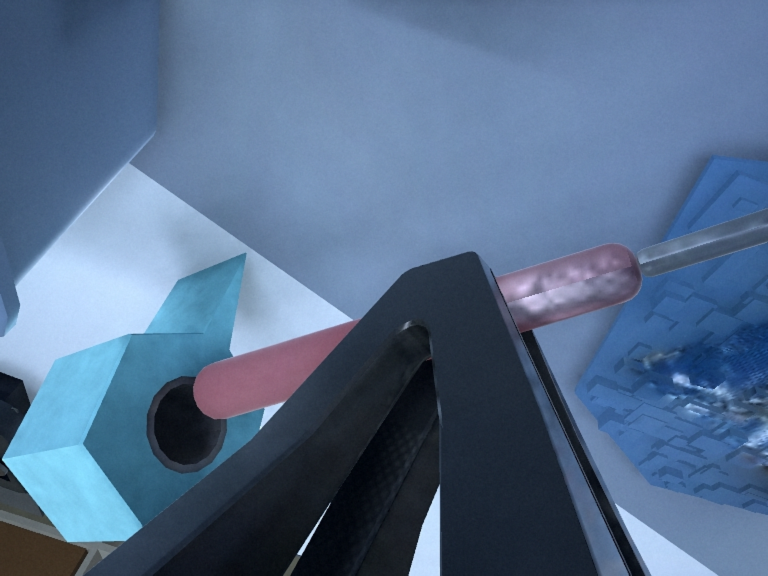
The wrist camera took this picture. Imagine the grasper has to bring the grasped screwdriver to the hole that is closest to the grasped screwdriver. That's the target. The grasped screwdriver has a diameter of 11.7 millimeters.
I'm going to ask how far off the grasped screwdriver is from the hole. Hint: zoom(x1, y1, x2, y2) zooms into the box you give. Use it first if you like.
zoom(120, 300, 330, 510)
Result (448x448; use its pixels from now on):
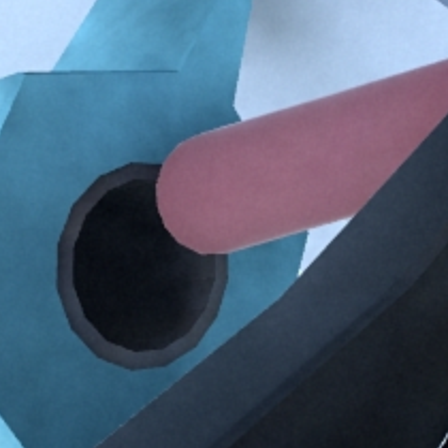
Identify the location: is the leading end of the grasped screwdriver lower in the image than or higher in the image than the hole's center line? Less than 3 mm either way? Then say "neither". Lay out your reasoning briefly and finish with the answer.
Leading end at [194, 199], hole at [148, 263]
Gap along the axis ≈ 1.4 mm
Pushed straight in, it lands at [184, 201]
Its miss has a component of 53.2 px toward the top of the picture
Scale that way ≈ 10.5 px/mm
Offset = 53.2 / 10.5 = 5.1 mm
So: higher
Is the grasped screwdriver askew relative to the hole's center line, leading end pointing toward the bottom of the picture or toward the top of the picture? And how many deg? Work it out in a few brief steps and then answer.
Leading end at [194, 199]
20 mm back along its center line: [341, 153]
If it were straight, that would be at [344, 165]
The difference has a component of 12.0 px toward the top of the picture
At about 11.27 px/mm, that's 12.0 / 11.27 = 1.1 mm
Its tail end leans asin(1.1 / 20) = 3° that way, so its leading end points toward the bottom of the picture
So: down, 3 degrees
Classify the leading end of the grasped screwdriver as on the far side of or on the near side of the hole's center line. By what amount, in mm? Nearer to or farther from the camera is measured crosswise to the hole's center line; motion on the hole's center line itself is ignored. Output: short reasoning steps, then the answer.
Leading end at [194, 199], hole at [148, 263]
Gap along the axis ≈ 1.4 mm
Pushed straight in, it lands at [184, 201]
Its miss has a component of 44.8 px to the far side
Scale that way ≈ 8.7 px/mm
Offset = 44.8 / 8.7 = 5.1 mm
So: far side, 5.1 mm
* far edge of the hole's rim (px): [215, 247]
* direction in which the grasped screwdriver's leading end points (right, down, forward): [-0.82, 0.30, 0.48]
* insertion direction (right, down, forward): [-0.84, 0.25, 0.49]
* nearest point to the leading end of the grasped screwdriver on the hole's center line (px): [158, 261]
